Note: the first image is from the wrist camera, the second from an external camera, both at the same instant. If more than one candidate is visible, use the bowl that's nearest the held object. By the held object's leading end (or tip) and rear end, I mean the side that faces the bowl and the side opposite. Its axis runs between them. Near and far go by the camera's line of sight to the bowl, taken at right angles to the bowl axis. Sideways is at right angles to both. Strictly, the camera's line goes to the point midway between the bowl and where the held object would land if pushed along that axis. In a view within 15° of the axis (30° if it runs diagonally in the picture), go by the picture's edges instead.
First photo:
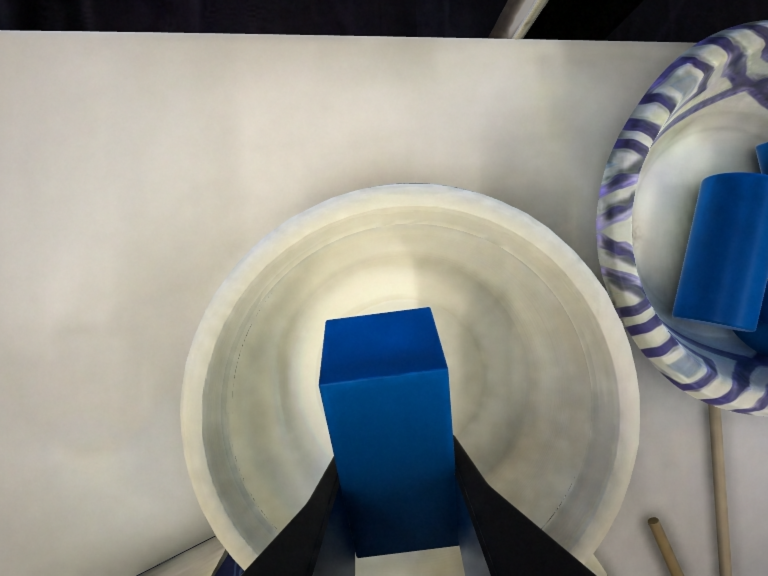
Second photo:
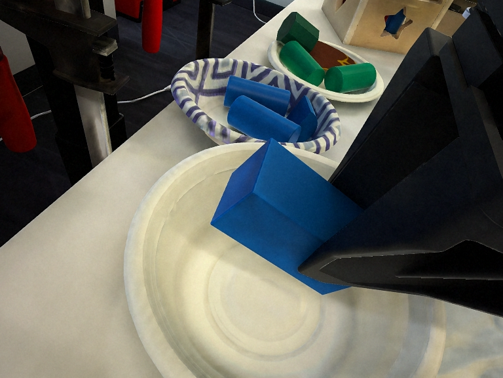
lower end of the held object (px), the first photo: x=389, y=399
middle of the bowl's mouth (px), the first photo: x=412, y=418
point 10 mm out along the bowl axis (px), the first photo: x=414, y=427
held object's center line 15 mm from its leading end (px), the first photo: x=393, y=434
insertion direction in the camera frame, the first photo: [-0.02, -0.04, 1.00]
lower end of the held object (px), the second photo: x=276, y=234
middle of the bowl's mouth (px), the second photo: x=293, y=248
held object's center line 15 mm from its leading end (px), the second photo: x=299, y=221
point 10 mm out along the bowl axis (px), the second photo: x=299, y=237
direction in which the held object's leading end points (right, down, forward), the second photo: [-0.57, 0.44, 0.70]
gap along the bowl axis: 16 mm
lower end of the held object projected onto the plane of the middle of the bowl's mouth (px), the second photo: x=268, y=251
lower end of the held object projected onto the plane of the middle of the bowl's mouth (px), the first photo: x=388, y=386
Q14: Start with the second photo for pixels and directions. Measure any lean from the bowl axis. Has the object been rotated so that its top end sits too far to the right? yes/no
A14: yes
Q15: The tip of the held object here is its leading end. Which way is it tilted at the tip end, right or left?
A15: left
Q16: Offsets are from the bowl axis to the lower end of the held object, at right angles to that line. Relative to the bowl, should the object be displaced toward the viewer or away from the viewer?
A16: Away from the viewer
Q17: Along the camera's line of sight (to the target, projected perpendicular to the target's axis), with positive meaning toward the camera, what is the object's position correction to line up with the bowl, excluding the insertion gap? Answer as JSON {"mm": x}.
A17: {"mm": -9}
